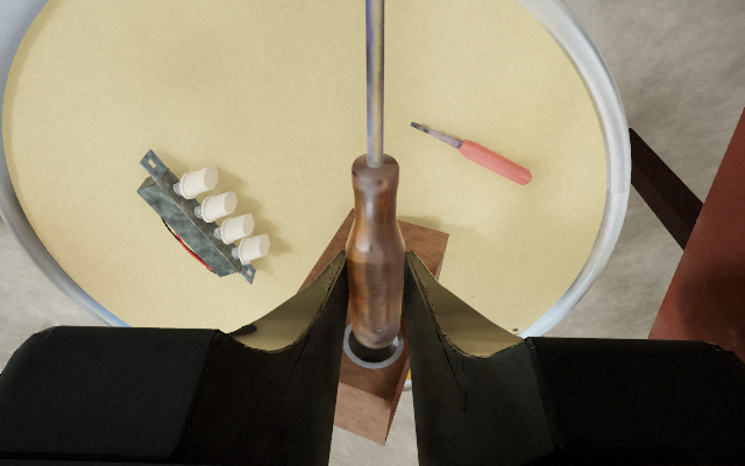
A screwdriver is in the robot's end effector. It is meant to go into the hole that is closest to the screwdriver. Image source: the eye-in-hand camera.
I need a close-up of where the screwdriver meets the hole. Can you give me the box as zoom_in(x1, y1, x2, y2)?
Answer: zoom_in(280, 180, 480, 380)
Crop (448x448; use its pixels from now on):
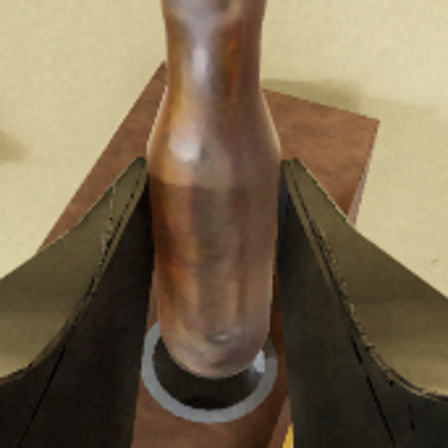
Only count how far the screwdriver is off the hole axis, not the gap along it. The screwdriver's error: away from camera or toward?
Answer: Away from the camera.
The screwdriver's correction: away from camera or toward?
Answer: Toward the camera.
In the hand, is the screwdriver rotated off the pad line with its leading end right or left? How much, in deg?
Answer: 0°
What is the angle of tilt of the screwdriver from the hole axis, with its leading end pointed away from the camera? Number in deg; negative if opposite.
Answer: 0
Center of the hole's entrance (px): (208, 359)
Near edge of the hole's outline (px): (203, 410)
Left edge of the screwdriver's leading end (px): (167, 338)
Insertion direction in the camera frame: [-0.05, 0.74, 0.67]
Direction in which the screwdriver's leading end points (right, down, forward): [0.01, 0.75, 0.67]
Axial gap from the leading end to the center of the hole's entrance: 3.0 mm
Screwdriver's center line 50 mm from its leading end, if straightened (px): (231, 156)
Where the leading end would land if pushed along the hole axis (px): (213, 350)
